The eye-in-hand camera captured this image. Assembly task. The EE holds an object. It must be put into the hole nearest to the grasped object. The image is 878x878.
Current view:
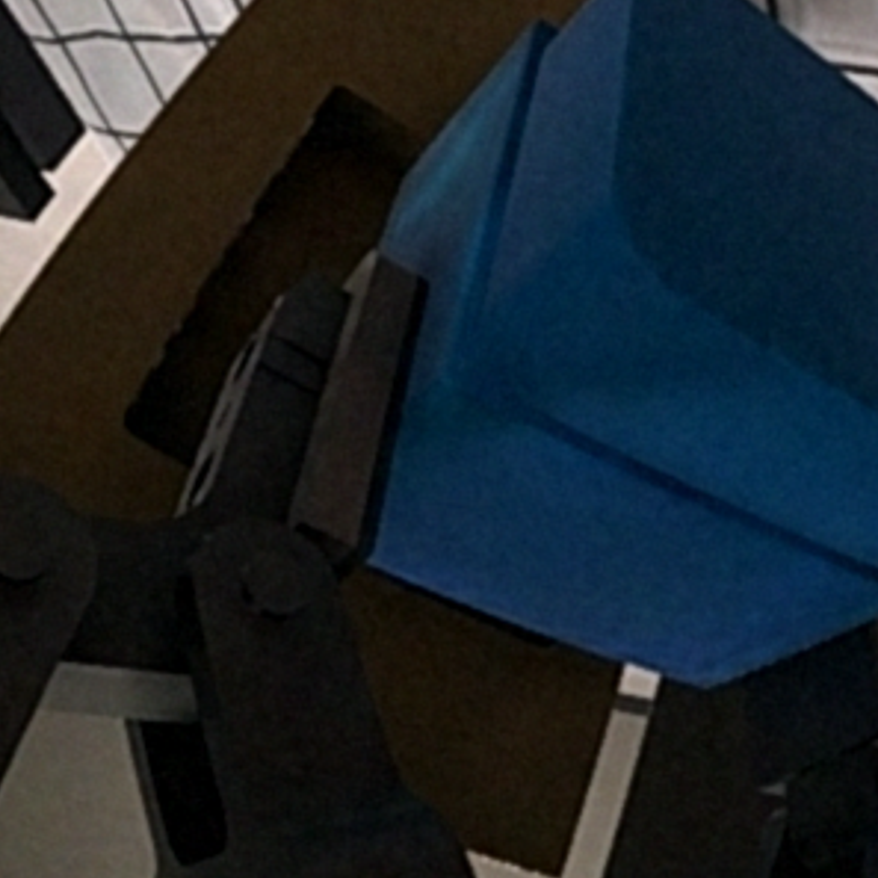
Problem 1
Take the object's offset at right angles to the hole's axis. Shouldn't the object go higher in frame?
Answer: Yes
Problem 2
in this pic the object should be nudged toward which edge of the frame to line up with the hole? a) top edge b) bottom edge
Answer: a
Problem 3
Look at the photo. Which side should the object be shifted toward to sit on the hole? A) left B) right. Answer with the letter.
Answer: A
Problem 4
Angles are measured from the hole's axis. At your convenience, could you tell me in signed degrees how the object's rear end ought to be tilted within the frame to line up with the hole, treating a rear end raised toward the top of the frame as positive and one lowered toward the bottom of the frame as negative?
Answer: -12°
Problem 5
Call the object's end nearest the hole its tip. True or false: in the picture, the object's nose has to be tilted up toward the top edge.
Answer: True
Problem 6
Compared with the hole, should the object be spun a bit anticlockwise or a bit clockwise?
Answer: clockwise
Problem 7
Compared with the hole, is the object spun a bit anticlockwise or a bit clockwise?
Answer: anticlockwise
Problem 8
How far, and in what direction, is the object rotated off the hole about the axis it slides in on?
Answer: 5 degrees counterclockwise
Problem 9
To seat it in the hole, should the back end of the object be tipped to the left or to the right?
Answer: left
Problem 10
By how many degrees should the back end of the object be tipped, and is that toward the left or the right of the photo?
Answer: 7°, toward the left.
